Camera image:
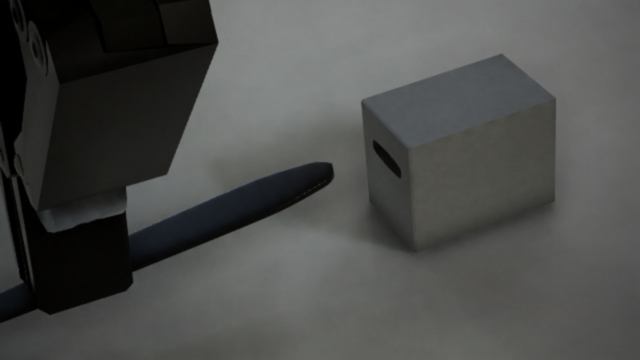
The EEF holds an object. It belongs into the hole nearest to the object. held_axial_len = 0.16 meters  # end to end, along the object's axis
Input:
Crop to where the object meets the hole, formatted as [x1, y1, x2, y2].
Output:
[150, 0, 490, 340]
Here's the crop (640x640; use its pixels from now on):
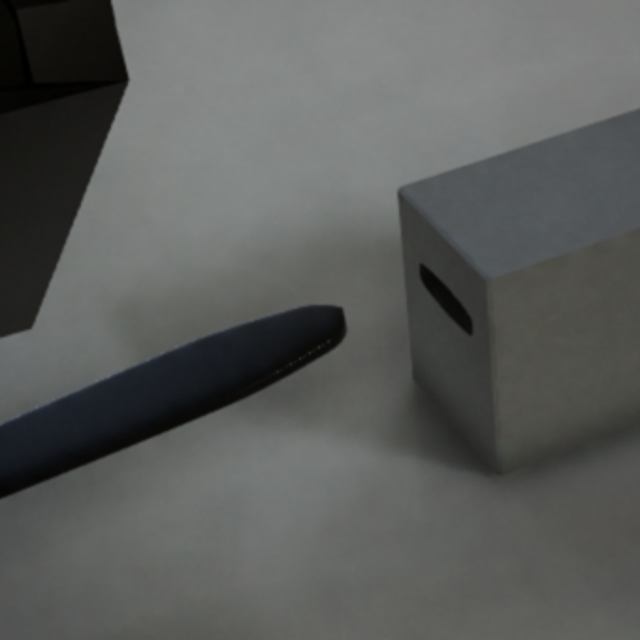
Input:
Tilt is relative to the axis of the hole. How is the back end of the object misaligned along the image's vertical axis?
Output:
Tilted down
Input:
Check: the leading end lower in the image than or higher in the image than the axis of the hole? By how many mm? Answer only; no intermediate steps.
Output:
higher, 2 mm
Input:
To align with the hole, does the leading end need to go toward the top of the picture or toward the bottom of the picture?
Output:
down
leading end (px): (344, 316)
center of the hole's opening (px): (445, 299)
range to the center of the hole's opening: 33.6 cm
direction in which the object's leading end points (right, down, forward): [0.89, -0.38, 0.26]
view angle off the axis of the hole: 70 deg
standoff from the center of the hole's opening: 14 mm
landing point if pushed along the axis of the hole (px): (442, 282)
